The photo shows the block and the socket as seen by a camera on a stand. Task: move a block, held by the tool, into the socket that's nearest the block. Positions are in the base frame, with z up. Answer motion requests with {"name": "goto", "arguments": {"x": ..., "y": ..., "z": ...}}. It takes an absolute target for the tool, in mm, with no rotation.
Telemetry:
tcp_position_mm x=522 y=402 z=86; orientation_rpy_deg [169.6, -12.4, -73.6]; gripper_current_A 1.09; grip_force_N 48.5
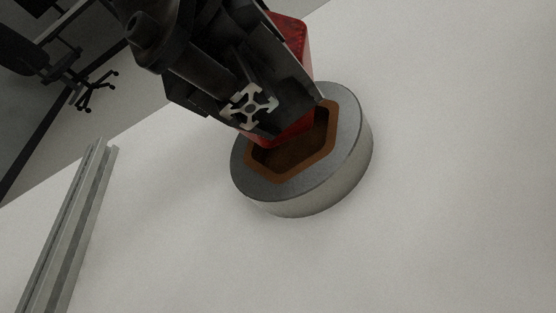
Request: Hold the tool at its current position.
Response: {"name": "goto", "arguments": {"x": 522, "y": 402, "z": 86}}
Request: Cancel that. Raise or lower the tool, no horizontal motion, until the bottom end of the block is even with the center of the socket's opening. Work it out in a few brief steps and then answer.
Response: Now at x=522 y=402 z=86
Move by x=0 y=0 z=-9
x: 522 + 0 = 522
y: 402 + 0 = 402
z: 86 - 9 = 77
So: {"name": "goto", "arguments": {"x": 522, "y": 402, "z": 77}}
